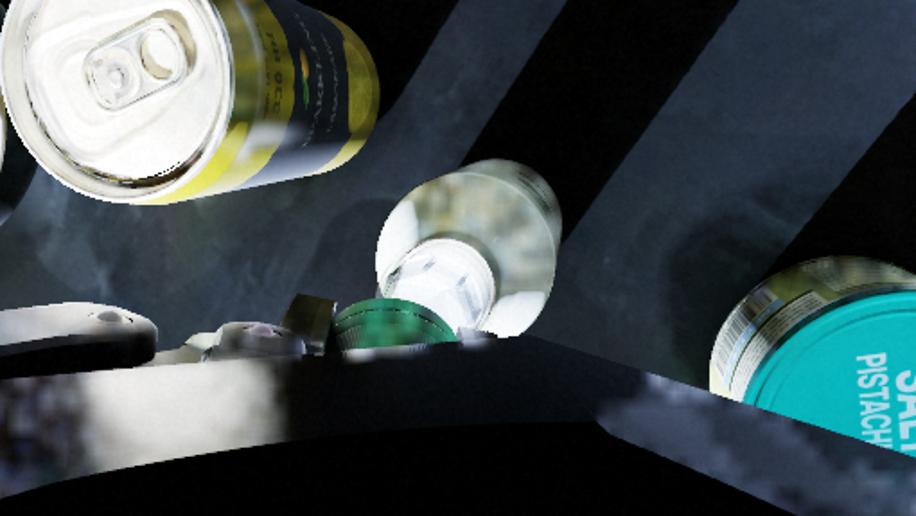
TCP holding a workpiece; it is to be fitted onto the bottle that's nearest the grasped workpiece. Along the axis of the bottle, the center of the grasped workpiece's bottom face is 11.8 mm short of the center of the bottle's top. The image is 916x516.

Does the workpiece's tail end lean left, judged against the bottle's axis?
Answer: No
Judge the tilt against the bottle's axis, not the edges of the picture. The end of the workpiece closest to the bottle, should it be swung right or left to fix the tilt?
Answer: It should be swung right.
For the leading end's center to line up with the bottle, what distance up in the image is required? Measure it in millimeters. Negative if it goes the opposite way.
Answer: 3.7
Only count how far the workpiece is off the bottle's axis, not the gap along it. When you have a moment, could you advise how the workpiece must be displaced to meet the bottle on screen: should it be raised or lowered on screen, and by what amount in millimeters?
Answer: Raised, 3.7 mm
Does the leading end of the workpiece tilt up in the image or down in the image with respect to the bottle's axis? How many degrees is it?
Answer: 25° up
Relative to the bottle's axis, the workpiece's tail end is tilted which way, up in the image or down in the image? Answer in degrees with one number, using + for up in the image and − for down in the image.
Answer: -25
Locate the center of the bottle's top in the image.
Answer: (419, 318)
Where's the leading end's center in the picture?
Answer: (391, 352)
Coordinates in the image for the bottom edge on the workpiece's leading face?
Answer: (394, 402)
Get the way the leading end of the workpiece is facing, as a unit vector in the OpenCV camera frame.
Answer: [0.08, -0.63, 0.77]
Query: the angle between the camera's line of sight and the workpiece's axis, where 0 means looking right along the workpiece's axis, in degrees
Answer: 41
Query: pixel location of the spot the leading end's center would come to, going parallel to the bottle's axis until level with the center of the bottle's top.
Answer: (403, 336)
